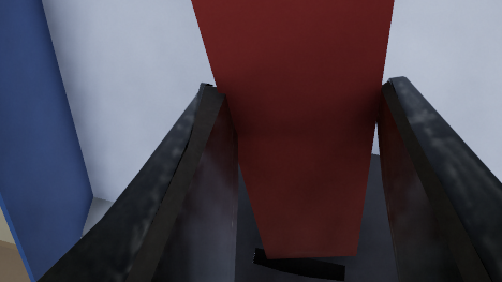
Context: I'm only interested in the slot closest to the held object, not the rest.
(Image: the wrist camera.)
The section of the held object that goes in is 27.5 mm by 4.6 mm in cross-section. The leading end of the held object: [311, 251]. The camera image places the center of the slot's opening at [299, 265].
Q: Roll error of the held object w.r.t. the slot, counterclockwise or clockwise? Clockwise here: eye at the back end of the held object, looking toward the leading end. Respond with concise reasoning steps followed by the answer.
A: Across its leading end, its midline runs from [267, 253] to [355, 249]
Matched to the slot, that would run from [267, 246] to [355, 256]
So it's rolled about 9° counterclockwise
So: counterclockwise
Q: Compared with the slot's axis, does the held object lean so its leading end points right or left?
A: right
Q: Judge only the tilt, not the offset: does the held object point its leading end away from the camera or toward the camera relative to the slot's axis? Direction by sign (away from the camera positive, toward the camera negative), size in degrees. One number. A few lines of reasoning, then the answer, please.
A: Leading end at [311, 251]
50 mm back along its center line: [304, 178]
If it were straight, that would be at [346, 138]
The difference has a component of 43.2 px toward the camera
At about 3.01 px/mm, that's 43.2 / 3.01 = 14.4 mm
Its back end leans asin(14.4 / 50) = 17° that way, so its leading end points away from the camera
So: 17
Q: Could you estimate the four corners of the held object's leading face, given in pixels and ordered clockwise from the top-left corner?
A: [267, 246], [355, 243], [356, 256], [267, 259]
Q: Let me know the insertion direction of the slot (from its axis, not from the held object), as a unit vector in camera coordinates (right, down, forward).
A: [-0.13, 0.76, 0.64]
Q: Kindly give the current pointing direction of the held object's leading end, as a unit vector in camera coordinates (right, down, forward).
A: [0.08, 0.59, 0.80]
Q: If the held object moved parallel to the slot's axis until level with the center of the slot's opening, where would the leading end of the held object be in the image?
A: [306, 266]
